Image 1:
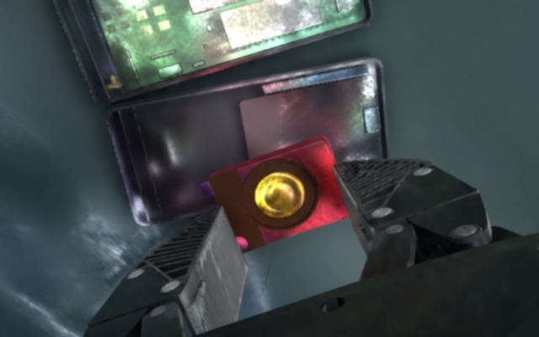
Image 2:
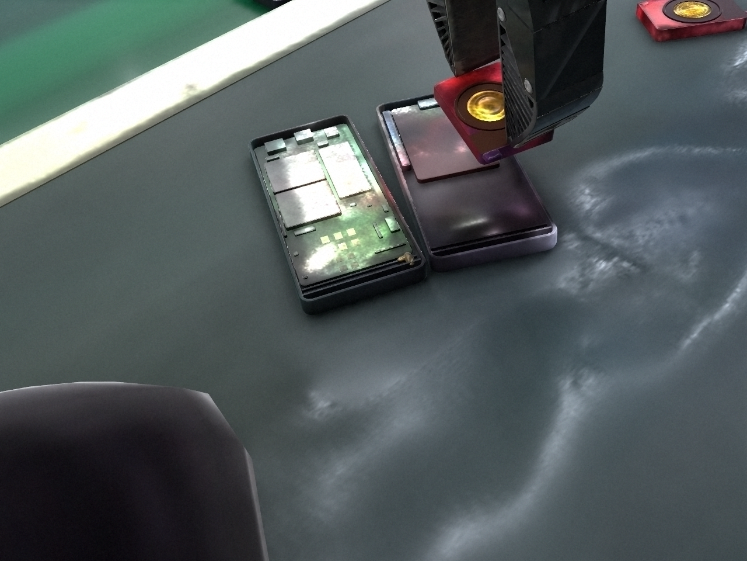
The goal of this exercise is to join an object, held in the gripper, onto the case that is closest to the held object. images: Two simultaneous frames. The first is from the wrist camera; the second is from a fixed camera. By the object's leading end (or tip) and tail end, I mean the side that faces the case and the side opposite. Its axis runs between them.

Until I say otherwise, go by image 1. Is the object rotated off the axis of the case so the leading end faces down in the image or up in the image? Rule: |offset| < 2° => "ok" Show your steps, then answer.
Leading end at (280,191)
10 mm back along its center line: (281,201)
If it were straight, that would be at (285,200)
The difference has a component of 0.3 px down in the image
At about 2.55 px/mm, that's 0.3 / 2.55 = 0.1 mm
Its tail end leans asin(0.1 / 10) = 1° that way, so its leading end points up in the image
Answer: ok
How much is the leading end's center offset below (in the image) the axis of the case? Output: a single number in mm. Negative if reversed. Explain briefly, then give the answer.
Leading end at (280,191), case at (258,143)
Gap along the axis ≈ 16.2 mm
Pushed straight on, it lands at (272,179)
Its miss has a component of 36.7 px down in the image
Scale that way ≈ 2.31 px/mm
Offset = 36.7 / 2.31 = 15.9 mm
Answer: 15.9
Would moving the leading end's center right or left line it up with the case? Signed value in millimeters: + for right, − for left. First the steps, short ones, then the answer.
Leading end at (280,191), case at (258,143)
Gap along the axis ≈ 16.2 mm
Pushed straight on, it lands at (272,179)
Its miss has a component of 13.8 px right
Scale that way ≈ 2.37 px/mm
Offset = 13.8 / 2.37 = 5.8 mm
Answer: -5.8
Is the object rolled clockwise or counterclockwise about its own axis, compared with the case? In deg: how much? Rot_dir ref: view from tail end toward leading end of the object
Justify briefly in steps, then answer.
Across its leading end, its midline runs from (223,210) to (338,172)
Matched to the case, that would run from (220,201) to (340,182)
So it's rolled about 10° counterclockwise
Answer: Counterclockwise, 10°
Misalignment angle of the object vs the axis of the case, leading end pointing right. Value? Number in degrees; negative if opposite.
9
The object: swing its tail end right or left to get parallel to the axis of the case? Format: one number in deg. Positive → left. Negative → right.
-9
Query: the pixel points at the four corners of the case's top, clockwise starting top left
(101,109), (382,55), (392,171), (136,229)
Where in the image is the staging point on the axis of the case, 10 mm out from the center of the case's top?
(262,148)
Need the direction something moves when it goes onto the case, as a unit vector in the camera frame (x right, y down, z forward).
[-0.18, -0.28, 0.94]
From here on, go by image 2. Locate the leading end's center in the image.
(491,117)
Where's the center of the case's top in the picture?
(456,161)
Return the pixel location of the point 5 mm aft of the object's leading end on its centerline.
(492,108)
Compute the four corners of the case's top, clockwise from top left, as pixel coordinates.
(373,104), (476,83), (561,233), (430,262)
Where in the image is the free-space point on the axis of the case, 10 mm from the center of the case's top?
(455,142)
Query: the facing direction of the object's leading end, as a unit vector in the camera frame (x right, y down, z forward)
[0.09, 0.58, 0.81]
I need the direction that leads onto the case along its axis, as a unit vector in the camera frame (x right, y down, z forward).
[0.11, 0.70, 0.70]
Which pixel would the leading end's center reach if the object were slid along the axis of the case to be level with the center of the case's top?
(491,149)
